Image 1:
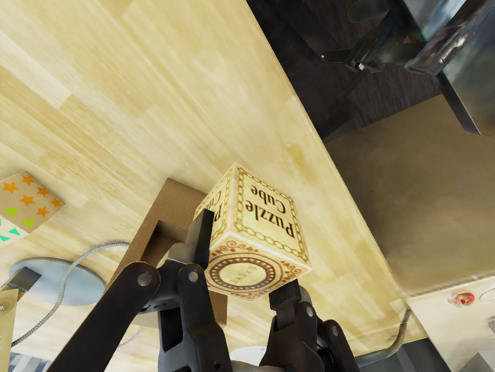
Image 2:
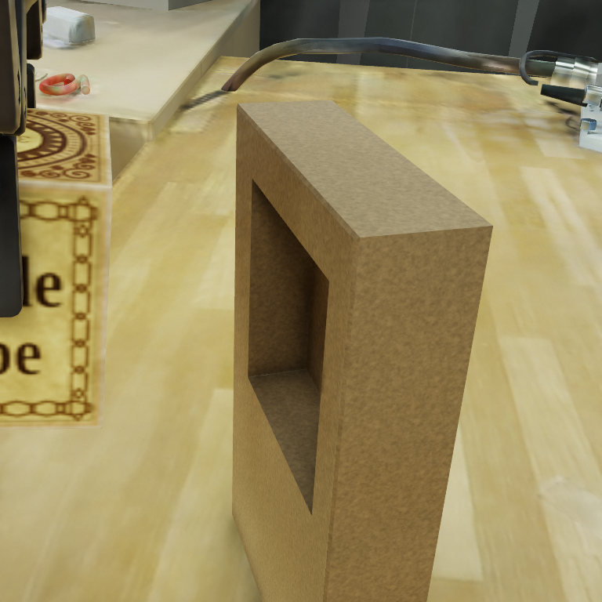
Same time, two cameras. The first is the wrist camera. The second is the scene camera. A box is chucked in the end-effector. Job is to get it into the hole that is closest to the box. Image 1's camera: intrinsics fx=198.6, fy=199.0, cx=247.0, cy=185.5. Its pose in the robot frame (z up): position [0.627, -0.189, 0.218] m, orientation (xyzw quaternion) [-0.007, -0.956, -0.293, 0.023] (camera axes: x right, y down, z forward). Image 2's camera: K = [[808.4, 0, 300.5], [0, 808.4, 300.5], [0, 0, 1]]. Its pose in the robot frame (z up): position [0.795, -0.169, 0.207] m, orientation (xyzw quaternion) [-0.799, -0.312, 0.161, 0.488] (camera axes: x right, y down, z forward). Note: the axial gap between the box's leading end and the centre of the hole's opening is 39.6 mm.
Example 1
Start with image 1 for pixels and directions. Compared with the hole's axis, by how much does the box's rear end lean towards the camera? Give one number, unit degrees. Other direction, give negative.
3.4

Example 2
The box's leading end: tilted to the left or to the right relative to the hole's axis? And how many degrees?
7.1° left

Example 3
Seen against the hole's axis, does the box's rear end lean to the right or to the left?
Right

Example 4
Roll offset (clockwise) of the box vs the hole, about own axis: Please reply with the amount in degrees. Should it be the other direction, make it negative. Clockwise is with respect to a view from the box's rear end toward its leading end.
-1.1

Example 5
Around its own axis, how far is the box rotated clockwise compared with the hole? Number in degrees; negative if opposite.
-1.1

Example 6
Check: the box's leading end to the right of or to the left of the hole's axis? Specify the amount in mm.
25.8 mm right

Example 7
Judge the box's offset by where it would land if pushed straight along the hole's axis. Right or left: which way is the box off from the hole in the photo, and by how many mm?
Right, 25.8 mm

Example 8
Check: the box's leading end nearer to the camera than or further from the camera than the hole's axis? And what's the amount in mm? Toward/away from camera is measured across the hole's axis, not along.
5.9 mm nearer

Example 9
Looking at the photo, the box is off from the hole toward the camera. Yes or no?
Yes
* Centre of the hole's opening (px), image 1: [180, 256]
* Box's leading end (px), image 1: [221, 252]
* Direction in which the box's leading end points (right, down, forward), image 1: [-0.59, 0.62, 0.51]
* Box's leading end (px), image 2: [105, 262]
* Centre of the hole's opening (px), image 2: [280, 338]
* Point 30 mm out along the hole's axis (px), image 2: [160, 353]
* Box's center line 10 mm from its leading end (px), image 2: [64, 261]
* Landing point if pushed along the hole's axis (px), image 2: [258, 248]
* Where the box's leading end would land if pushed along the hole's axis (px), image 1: [201, 278]
